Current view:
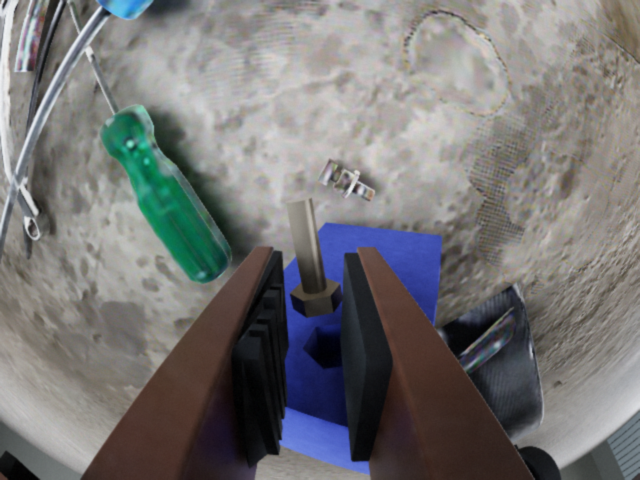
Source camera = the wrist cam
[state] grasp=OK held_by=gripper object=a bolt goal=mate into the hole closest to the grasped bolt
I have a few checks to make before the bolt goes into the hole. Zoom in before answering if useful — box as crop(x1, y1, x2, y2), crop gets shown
crop(160, 150, 440, 430)
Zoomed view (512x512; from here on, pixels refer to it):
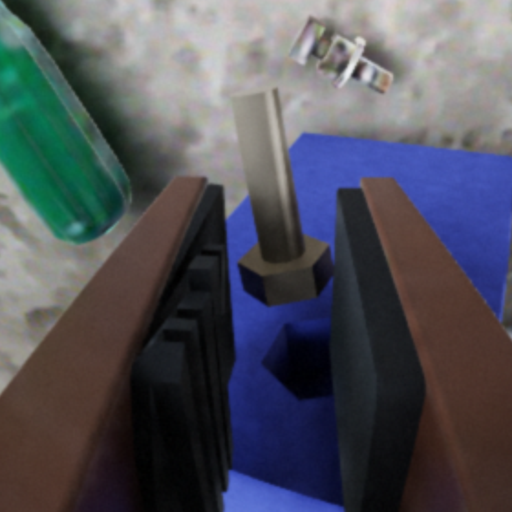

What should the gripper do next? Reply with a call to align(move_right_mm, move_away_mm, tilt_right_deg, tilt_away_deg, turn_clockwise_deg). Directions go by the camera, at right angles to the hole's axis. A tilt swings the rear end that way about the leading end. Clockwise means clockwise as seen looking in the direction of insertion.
align(3.7, 0.0, 4, -13, 0)

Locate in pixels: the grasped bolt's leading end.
[289, 282]

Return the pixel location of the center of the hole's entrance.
[321, 355]

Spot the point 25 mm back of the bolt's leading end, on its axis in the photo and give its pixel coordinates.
[254, 99]

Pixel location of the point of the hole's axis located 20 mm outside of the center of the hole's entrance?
[314, 255]

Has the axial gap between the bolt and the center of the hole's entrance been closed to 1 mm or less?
No

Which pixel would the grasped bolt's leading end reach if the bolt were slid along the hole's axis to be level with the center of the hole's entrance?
[297, 357]

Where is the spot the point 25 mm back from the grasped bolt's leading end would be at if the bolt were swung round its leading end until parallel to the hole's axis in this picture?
[270, 109]

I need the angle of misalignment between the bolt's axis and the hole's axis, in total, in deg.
13 degrees
